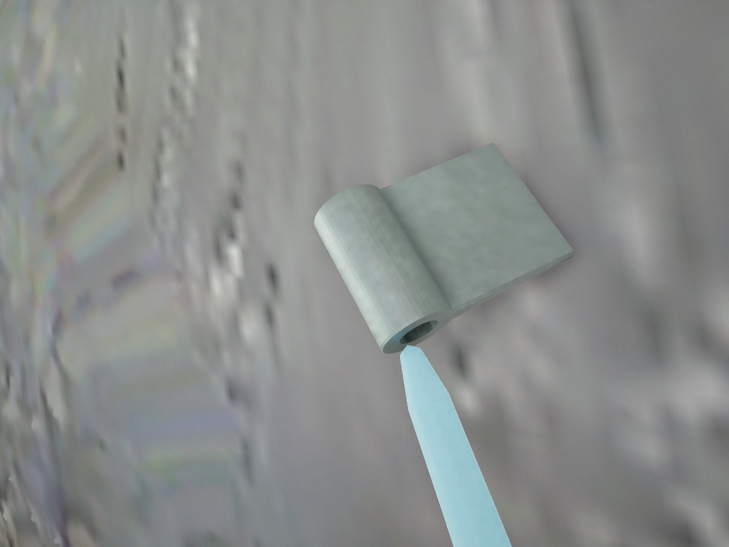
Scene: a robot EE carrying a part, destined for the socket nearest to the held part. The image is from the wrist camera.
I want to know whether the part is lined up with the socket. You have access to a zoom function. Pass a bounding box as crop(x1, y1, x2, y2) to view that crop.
crop(330, 250, 520, 440)
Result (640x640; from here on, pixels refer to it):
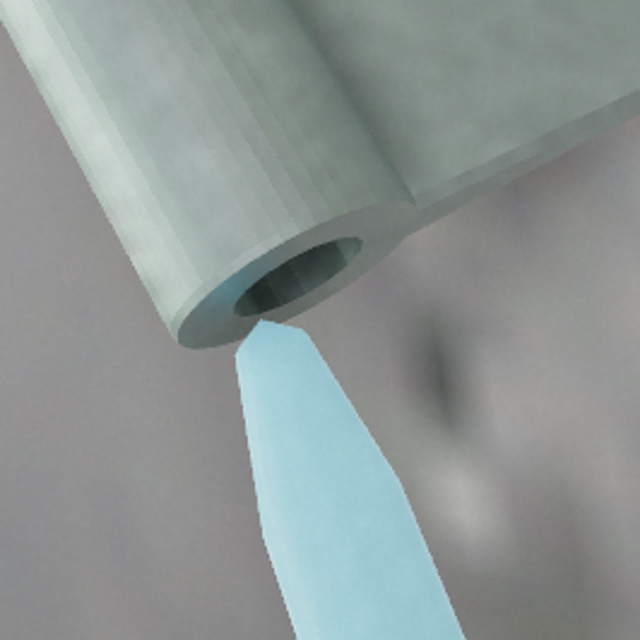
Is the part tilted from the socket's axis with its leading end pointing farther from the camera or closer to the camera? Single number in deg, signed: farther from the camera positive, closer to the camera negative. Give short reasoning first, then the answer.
If it were straight, the part would be seen about 76° from end-on
It's seen about 59° from end-on
Its rear end leans 76 - 59 = 17° closer to the camera, so its leading end points farther from the camera
=> 17
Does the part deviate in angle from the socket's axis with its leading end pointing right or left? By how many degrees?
Right, 7 deg
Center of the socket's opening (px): [298, 277]
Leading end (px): [260, 319]
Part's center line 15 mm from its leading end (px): [344, 542]
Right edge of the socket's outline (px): [363, 240]
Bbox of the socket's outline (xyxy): [233, 236, 362, 316]
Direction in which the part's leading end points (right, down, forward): [-0.25, -0.73, 0.63]
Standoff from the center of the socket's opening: 1.1 mm
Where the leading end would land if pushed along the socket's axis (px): [251, 303]
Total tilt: 19 deg
